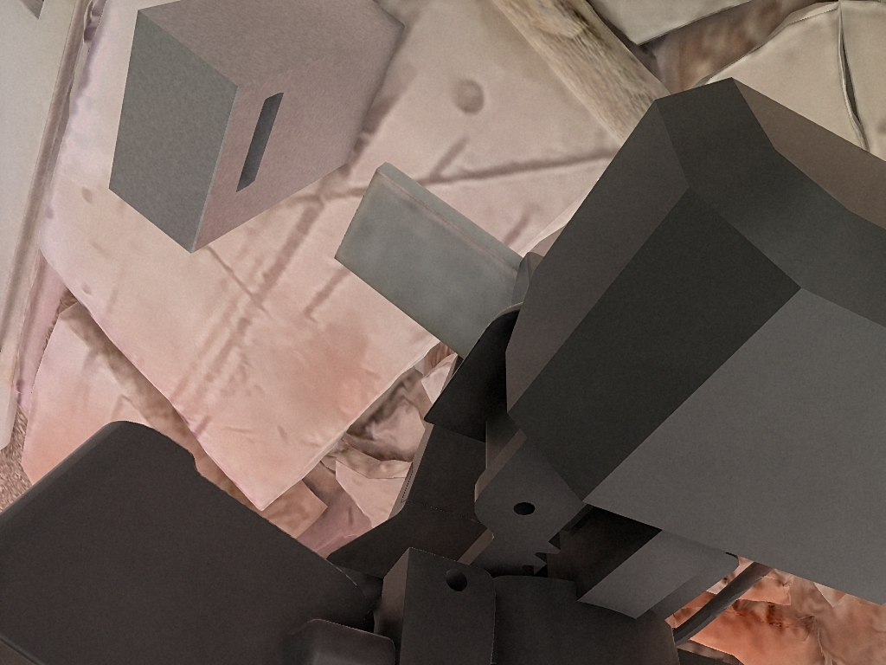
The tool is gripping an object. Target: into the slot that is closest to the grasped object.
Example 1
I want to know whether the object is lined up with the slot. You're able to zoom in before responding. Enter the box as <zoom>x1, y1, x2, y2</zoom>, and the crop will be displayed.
<zoom>170, 10, 530, 370</zoom>
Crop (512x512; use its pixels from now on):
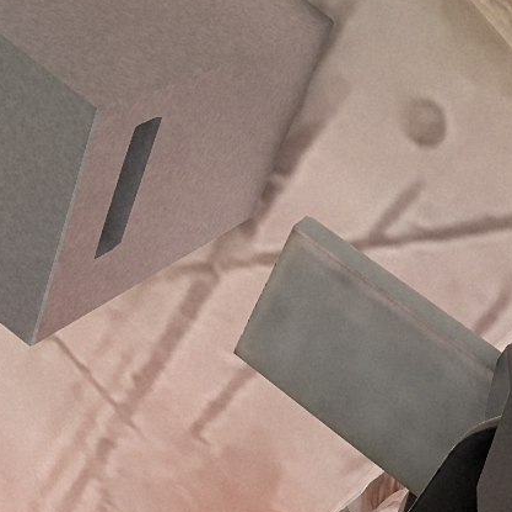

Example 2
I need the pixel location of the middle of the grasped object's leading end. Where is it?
(268, 284)

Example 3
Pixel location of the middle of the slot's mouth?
(126, 190)

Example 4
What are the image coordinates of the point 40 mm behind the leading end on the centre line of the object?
(442, 413)

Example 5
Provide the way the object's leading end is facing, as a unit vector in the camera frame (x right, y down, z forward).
[-0.80, -0.60, 0.08]

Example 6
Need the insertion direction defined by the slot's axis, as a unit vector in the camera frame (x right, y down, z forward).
[-0.79, -0.61, 0.08]

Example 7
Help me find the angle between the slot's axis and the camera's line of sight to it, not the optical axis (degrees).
66 degrees

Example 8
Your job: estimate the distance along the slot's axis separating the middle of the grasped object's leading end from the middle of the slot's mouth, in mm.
33.5 mm

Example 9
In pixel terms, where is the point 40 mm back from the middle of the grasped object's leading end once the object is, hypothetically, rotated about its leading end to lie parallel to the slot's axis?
(440, 417)

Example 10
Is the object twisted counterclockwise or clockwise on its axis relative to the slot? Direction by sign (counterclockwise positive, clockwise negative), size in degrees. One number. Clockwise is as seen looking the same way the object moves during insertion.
-3

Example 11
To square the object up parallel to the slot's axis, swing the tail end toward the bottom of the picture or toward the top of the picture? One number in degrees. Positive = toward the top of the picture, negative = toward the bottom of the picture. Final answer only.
-1

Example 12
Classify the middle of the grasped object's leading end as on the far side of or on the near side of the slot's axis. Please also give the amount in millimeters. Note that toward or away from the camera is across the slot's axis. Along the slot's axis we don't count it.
Near side, 2.4 mm
